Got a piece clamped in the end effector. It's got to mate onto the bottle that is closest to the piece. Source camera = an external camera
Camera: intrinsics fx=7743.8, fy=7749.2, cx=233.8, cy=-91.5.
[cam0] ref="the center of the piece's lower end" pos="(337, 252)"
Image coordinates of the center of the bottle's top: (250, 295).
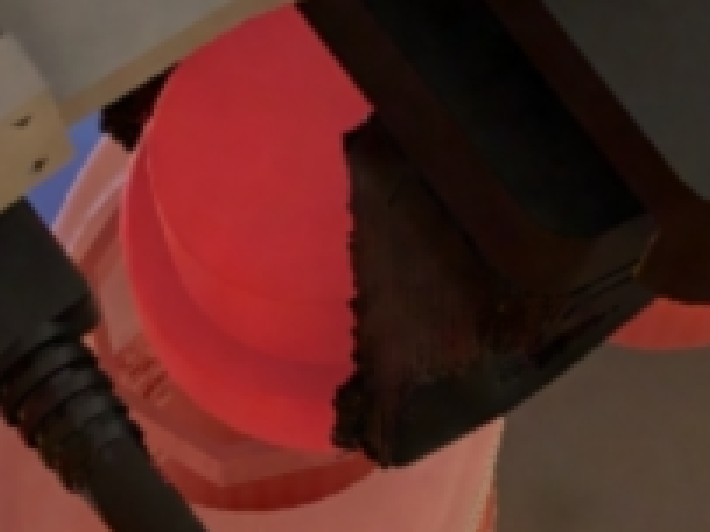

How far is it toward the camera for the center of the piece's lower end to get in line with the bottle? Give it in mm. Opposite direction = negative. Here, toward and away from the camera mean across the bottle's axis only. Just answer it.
+2.9

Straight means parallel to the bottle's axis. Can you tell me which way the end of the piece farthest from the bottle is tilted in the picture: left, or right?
Left

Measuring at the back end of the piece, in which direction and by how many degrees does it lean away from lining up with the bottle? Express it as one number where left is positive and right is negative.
+5°

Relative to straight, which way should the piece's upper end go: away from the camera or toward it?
Its upper end should go toward the camera.

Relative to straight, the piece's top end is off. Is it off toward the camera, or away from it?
away
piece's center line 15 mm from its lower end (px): (323, 193)
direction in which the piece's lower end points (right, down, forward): [0.09, 0.38, 0.92]
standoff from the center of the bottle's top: 3.7 mm
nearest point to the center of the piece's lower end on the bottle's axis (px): (250, 282)
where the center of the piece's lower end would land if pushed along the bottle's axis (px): (336, 265)
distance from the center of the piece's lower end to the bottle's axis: 8.0 mm
